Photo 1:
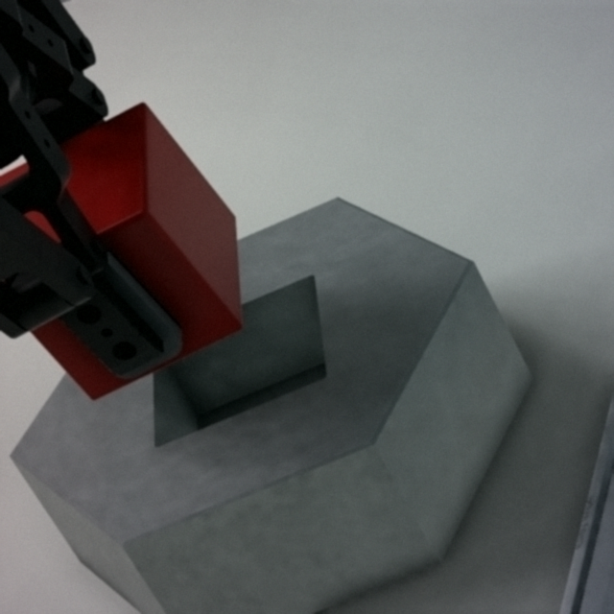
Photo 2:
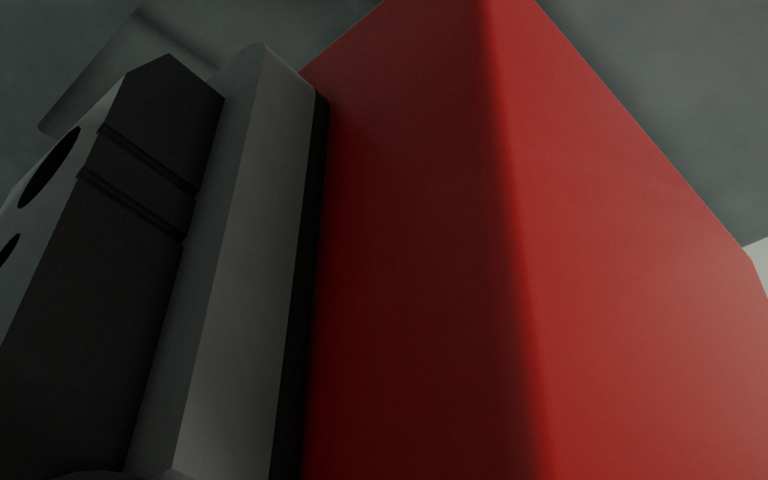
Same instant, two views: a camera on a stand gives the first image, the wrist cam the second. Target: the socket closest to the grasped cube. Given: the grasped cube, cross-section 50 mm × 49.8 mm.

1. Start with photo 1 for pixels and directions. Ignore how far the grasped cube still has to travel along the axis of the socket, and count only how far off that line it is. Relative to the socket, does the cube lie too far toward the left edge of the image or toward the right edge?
It lies too far toward the left edge.
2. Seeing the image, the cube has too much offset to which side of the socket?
The left
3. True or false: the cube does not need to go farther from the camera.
True
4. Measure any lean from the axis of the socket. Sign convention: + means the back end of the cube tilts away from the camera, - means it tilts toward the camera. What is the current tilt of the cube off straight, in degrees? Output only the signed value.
-5
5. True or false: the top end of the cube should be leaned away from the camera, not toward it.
True
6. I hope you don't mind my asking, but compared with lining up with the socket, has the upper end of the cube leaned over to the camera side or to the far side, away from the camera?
Camera side
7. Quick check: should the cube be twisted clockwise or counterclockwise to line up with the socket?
counterclockwise
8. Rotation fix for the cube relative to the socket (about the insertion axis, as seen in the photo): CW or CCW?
CCW
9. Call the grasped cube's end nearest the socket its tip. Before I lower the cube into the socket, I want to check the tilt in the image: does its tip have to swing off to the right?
No
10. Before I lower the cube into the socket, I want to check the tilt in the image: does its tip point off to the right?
Yes
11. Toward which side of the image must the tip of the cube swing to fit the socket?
Left
